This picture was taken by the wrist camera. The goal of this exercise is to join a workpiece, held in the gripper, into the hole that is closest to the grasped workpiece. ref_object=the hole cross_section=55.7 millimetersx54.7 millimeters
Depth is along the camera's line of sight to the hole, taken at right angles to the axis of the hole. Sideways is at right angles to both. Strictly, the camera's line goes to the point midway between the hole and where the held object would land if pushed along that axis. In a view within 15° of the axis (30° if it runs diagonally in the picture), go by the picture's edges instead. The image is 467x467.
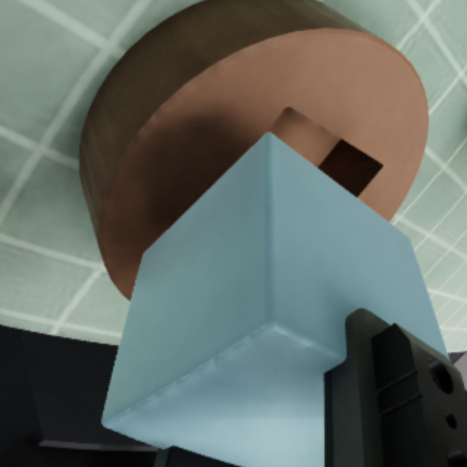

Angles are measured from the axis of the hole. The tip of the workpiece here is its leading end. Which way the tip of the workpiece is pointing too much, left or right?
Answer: It points too much to the right.
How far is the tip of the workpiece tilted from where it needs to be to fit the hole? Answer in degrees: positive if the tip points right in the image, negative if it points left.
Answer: +21°
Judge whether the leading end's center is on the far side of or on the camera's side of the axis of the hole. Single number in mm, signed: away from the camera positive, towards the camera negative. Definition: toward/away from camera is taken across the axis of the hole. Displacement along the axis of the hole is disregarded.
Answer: -17.9
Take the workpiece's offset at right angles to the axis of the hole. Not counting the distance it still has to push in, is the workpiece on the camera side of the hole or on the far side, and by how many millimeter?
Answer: On the camera side, 17.9 mm.
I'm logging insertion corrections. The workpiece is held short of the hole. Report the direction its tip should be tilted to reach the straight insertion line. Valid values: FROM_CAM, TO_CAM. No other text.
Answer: TO_CAM
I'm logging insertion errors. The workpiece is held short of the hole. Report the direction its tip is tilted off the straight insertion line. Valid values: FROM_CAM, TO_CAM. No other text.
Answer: FROM_CAM
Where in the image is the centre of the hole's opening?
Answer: (287, 206)
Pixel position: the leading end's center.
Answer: (275, 248)
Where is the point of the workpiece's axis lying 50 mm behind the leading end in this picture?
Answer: (280, 424)
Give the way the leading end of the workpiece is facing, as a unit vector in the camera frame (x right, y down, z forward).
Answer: [-0.01, -0.48, 0.88]
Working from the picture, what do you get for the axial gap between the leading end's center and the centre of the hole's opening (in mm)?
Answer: 22.5 mm
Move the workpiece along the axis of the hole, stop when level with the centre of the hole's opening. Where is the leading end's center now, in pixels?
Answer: (239, 195)
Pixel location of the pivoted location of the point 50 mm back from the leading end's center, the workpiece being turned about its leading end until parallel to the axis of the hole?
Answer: (388, 404)
